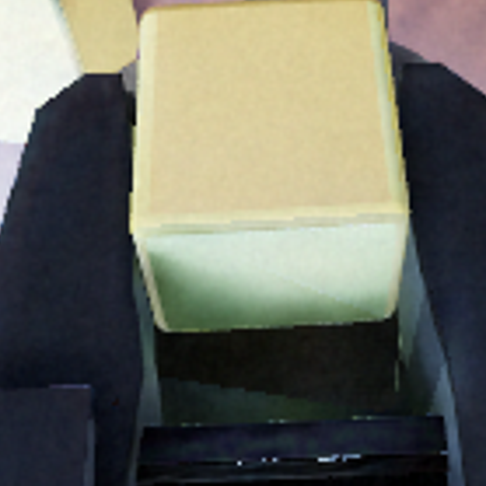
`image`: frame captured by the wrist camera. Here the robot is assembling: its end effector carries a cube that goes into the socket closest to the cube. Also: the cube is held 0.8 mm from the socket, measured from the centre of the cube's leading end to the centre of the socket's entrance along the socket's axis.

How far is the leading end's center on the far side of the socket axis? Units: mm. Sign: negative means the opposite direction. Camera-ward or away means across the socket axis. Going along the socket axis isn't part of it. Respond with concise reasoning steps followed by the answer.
Leading end at x=271, y=216, socket at x=274, y=253
Gap along the axis ≈ 0.8 mm
Pushed straight in, it lands at x=271, y=219
Its miss has a component of 34.0 px further from the camera
Scale that way ≈ 7.44 px/mm
Offset = 34.0 / 7.44 = 4.6 mm
Answer: 4.6

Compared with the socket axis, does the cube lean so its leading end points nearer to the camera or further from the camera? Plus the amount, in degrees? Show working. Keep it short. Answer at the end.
If it were straight, the cube would be seen about 24° from end-on
It's seen about 25° from end-on
Its rear end leans 25 - 24 = 1° further from the camera, so its leading end points nearer to the camera
Answer: 1° nearer

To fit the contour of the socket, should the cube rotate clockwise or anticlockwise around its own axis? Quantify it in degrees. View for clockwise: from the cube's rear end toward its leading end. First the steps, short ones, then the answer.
Across its leading end, its midline runs from x=160, y=222 to x=381, y=210
Matched to the socket, that would run from x=163, y=201 to x=382, y=232
So it's rolled about 12° anticlockwise
Answer: 12° clockwise
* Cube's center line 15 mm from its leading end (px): x=268, y=161
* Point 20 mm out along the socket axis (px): x=267, y=184
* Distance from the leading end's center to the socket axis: 4.6 mm
